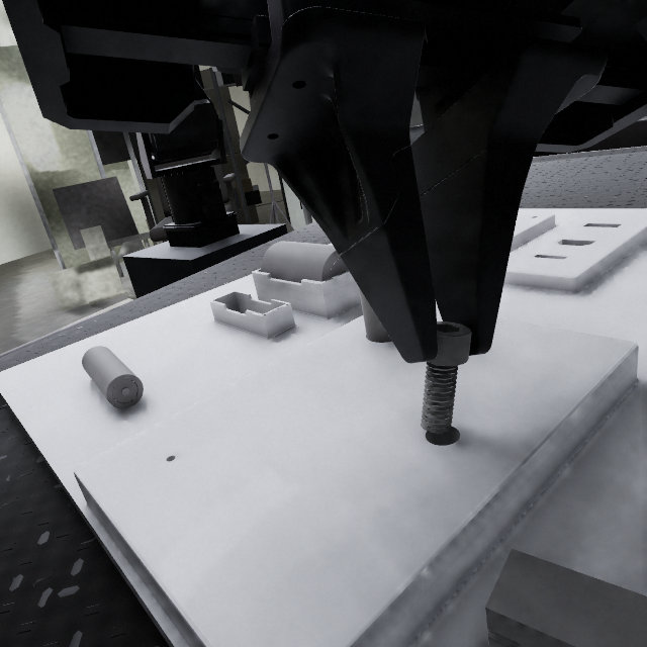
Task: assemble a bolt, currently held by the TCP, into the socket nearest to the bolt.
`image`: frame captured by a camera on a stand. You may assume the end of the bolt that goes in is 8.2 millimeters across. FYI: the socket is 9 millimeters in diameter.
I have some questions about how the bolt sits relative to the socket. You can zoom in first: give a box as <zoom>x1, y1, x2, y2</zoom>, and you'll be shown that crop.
<zoom>360, 320, 540, 500</zoom>
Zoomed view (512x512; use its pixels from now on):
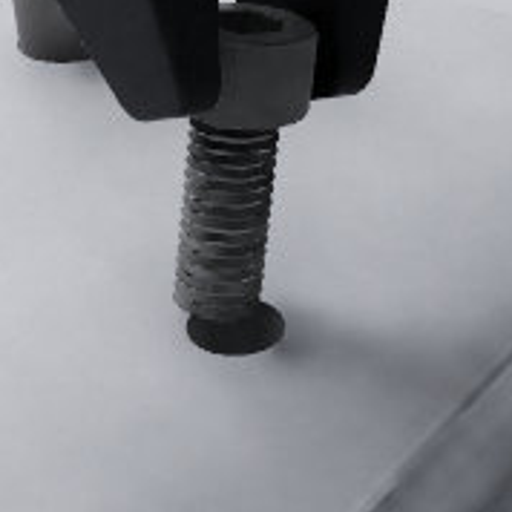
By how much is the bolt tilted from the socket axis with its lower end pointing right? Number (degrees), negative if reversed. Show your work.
Lower end at [216, 301]
20 mm back along its center line: [236, 107]
If it were straight, that would be at [194, 117]
The difference has a component of 42.4 px right
At about 11.19 px/mm, that's 42.4 / 11.19 = 3.8 mm
Its back end leans asin(3.8 / 20) = 11° that way, so its lower end points left
Final answer: -11
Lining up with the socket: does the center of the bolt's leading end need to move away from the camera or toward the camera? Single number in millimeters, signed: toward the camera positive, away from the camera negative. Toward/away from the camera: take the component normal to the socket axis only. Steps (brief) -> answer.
Lower end at [216, 301], socket at [235, 325]
Gap along the axis ≈ 1.1 mm
Pushed straight in, it lands at [217, 310]
Its miss has a component of 15.4 px away from the camera
Scale that way ≈ 6.22 px/mm
Offset = 15.4 / 6.22 = 2.5 mm
Final answer: 2.5
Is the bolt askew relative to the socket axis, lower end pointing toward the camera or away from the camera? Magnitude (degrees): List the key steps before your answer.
If it were straight, the bolt would be seen about 55° from end-on
It's seen about 62° from end-on
Its back end leans 62 - 55 = 7° away from the camera, so its lower end points toward the camera
Final answer: toward, 7°
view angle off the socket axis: 54°
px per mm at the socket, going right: 10.8
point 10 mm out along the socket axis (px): [225, 234]
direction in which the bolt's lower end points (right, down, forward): [-0.03, 0.96, 0.29]
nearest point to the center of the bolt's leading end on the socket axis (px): [234, 315]
